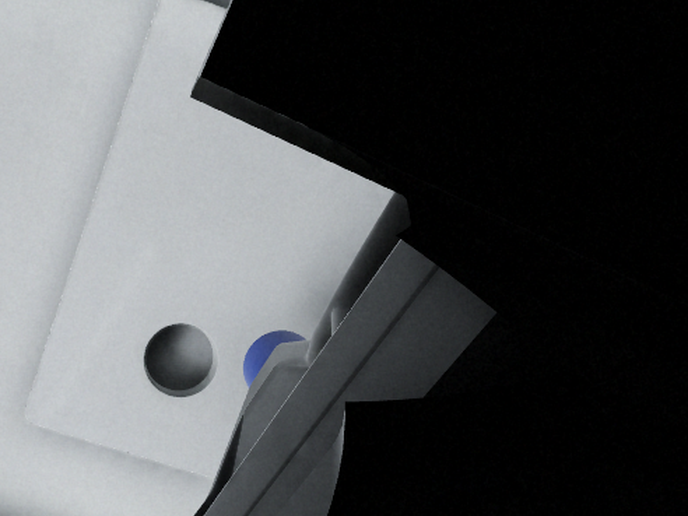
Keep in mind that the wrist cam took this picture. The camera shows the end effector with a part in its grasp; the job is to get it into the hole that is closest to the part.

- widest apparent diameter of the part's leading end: 76 px
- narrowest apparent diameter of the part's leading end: 72 px

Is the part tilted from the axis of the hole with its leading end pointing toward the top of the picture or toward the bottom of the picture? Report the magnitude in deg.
Unclear from this view: probably between 59° up and 0°. A closer look or another angle would help.

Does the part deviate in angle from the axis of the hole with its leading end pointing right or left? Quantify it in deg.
Hard to tell from this view: probably between 16° left and 43° right. I'd look again from closer, or from another side.
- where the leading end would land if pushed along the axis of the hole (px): [265, 359]
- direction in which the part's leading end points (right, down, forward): [-0.11, -0.18, 0.98]
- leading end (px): [280, 366]
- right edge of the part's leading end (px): [317, 366]
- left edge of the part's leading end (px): [242, 367]
